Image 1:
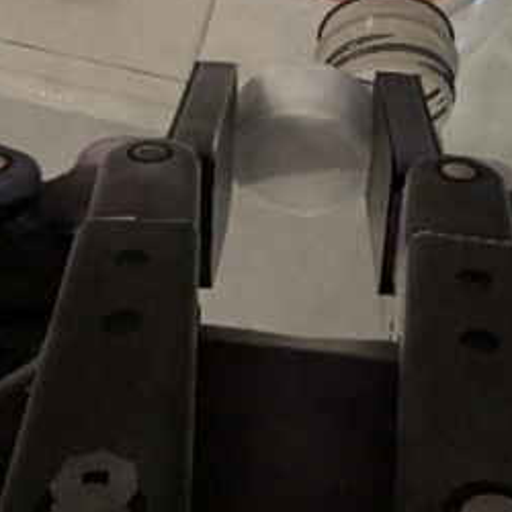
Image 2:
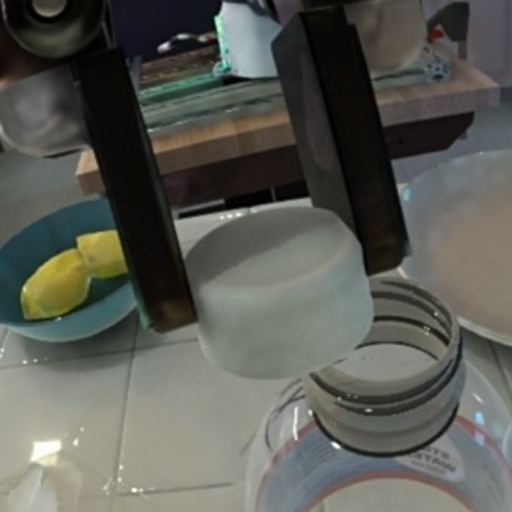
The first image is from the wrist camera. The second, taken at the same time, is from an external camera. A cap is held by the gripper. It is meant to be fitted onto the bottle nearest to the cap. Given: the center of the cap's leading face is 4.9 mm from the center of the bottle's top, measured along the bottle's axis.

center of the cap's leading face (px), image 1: (306, 116)
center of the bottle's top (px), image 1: (385, 109)
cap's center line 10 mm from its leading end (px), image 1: (303, 157)
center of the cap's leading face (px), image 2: (286, 321)
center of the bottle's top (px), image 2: (381, 324)
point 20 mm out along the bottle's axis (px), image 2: (375, 216)
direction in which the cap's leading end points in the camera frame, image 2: [0.19, 0.81, 0.56]
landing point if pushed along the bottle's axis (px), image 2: (290, 344)
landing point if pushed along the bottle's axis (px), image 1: (307, 95)

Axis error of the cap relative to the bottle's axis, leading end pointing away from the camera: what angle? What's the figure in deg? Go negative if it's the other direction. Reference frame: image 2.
-8

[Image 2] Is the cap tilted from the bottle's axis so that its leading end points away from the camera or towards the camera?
towards

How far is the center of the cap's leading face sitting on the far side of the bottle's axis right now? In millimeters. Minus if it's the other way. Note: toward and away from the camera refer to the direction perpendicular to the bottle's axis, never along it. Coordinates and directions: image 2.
-1.7

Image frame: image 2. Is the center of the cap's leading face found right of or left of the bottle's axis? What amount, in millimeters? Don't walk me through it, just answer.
14.2 mm left

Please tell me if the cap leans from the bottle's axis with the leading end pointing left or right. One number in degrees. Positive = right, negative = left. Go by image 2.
2

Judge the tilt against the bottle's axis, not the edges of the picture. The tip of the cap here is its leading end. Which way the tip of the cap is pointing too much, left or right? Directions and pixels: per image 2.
It points too much to the right.

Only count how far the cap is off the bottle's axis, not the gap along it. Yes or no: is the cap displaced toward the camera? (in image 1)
Yes

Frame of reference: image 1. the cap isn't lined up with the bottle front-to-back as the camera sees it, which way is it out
forward, toward the camera
